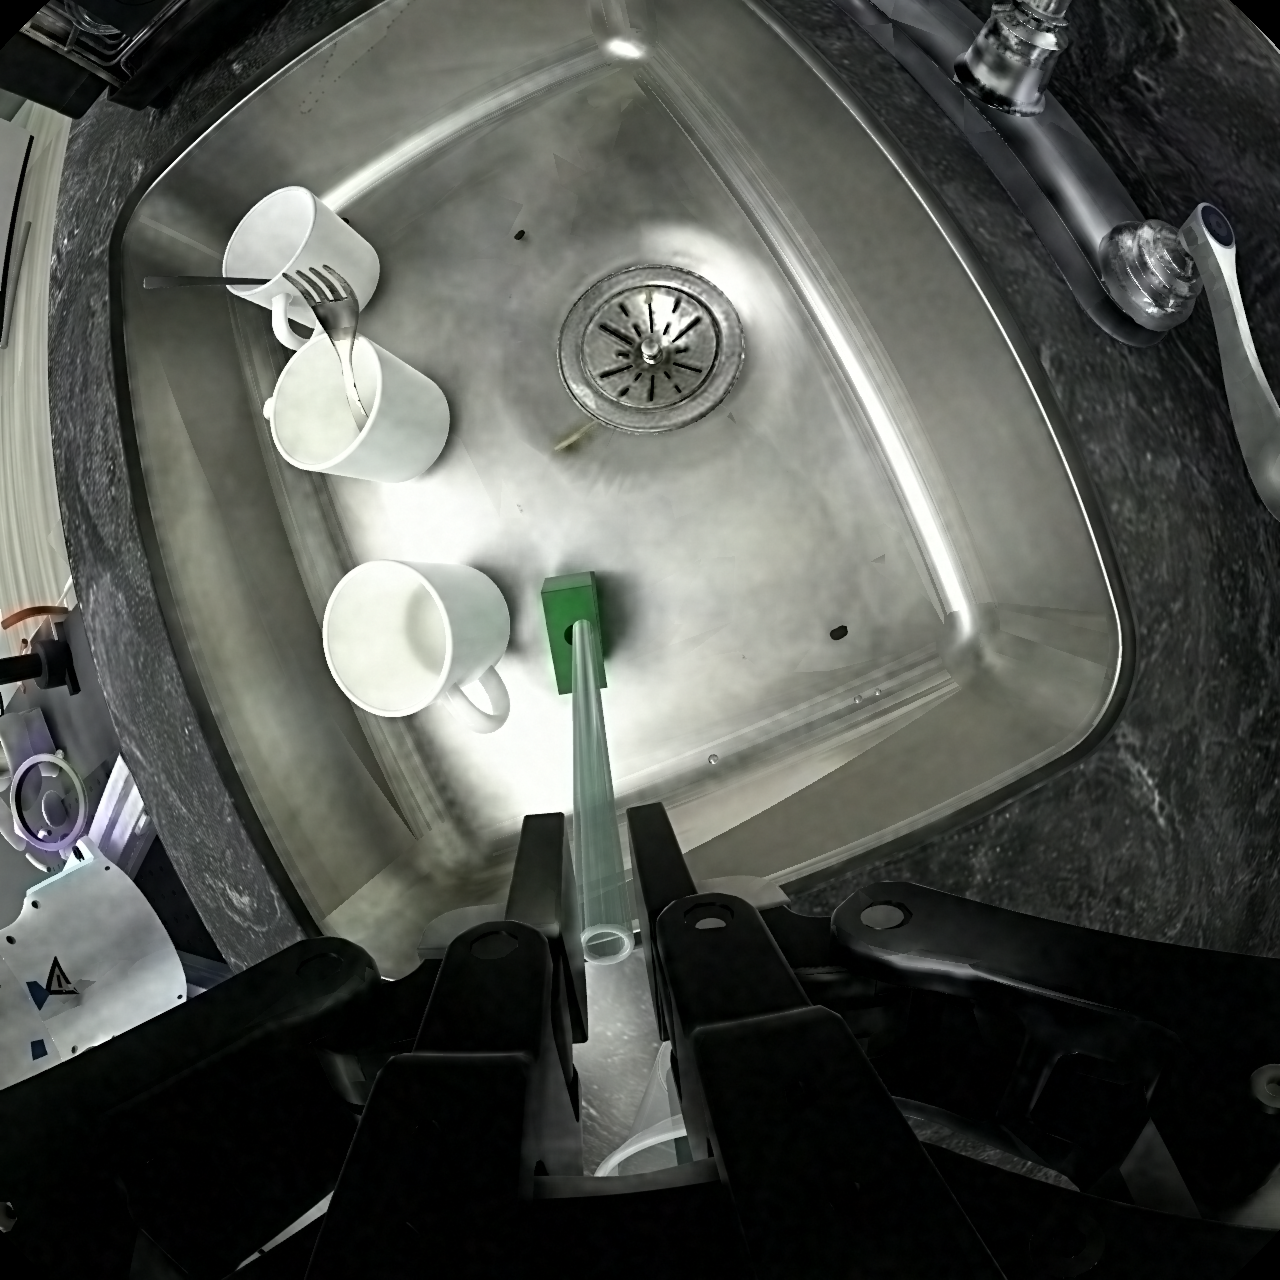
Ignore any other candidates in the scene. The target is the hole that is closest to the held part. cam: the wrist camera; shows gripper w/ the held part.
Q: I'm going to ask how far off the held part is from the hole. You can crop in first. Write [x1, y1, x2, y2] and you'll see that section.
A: [520, 570, 620, 670]
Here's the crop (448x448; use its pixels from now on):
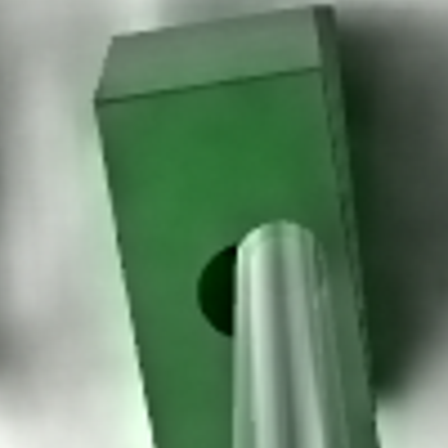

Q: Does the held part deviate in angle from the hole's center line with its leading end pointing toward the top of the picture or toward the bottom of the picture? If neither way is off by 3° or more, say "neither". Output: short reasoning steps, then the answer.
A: Leading end at (280, 265)
50 mm back along its center line: (289, 406)
If it were straight, that would be at (288, 404)
The difference has a component of 2.3 px toward the bottom of the picture
At about 10.53 px/mm, that's 2.3 / 10.53 = 0.2 mm
Its back end leans asin(0.2 / 50) = 0° that way
Answer: neither

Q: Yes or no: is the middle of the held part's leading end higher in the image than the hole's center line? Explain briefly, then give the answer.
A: Leading end at (280, 265), hole at (247, 292)
Gap along the axis ≈ 8.9 mm
Pushed straight in, it lands at (279, 245)
Its miss has a component of 45.5 px toward the top of the picture
Scale that way ≈ 8.65 px/mm
Offset = 45.5 / 8.65 = 5.3 mm
Answer: yes

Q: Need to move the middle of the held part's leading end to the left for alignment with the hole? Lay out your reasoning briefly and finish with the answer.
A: Leading end at (280, 265), hole at (247, 292)
Gap along the axis ≈ 8.9 mm
Pushed straight in, it lands at (279, 245)
Its miss has a component of 33.4 px to the right
Scale that way ≈ 8.93 px/mm
Offset = 33.4 / 8.93 = 3.7 mm
Answer: yes
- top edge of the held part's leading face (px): (279, 221)
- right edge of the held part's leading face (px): (326, 264)
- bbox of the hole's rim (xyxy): [197, 243, 297, 340]
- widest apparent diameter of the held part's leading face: 91 px
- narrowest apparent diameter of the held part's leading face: 87 px
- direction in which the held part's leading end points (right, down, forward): [-0.11, -0.27, 0.96]
